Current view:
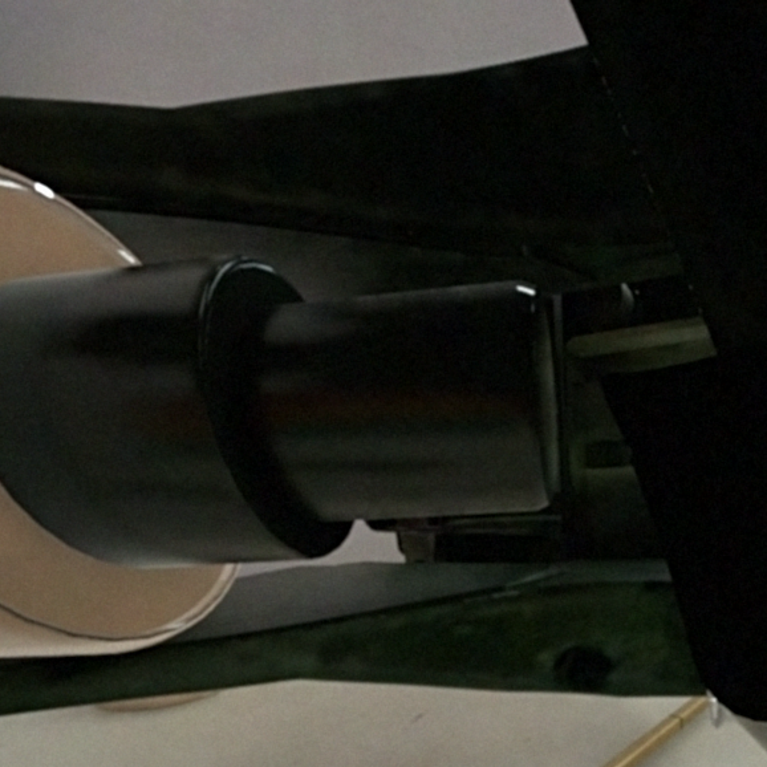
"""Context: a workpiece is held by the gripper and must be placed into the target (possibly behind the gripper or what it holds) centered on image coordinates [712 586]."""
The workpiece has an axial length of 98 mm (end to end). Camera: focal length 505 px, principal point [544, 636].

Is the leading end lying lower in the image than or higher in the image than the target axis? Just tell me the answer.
higher

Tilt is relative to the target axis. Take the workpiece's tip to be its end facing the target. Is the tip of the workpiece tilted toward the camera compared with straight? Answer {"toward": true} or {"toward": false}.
{"toward": false}

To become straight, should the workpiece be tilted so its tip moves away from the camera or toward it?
It should be tilted so its tip moves toward the camera.

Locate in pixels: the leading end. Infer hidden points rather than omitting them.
[550, 403]

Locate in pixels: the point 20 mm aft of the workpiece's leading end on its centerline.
[309, 422]

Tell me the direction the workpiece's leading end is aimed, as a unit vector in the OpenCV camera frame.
[0.99, -0.03, -0.10]

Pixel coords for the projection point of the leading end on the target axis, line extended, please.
[561, 589]
